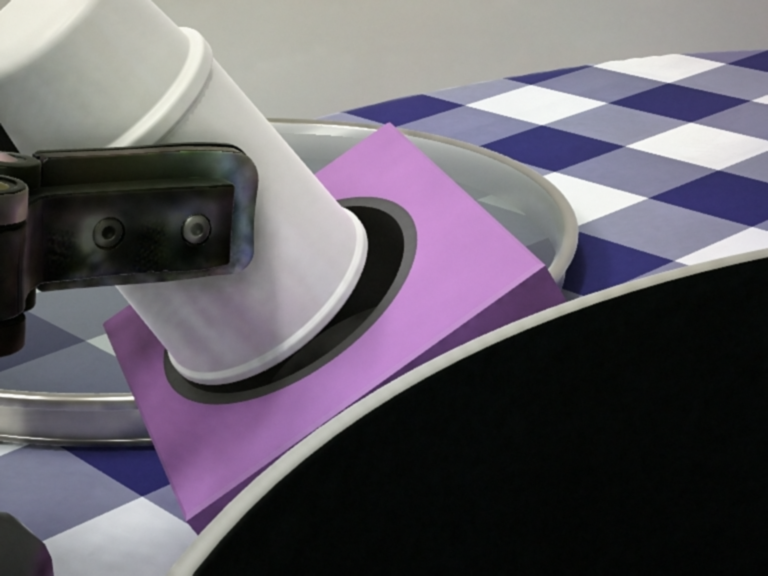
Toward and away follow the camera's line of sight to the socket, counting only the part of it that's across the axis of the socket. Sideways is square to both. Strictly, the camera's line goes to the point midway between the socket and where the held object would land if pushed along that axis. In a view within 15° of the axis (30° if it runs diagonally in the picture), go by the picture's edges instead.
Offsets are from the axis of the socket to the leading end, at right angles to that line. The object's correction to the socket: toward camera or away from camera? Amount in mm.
Away from camera, 0.9 mm.

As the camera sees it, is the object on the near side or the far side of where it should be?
the near side

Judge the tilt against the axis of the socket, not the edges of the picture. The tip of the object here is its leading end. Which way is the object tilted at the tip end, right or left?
Right

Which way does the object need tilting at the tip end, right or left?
Left

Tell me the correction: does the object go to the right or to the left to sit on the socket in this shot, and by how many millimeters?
To the right, 2.8 millimeters

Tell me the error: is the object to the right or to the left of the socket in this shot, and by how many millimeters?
To the left, 2.8 millimeters

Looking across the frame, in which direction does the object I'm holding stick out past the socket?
To the left.
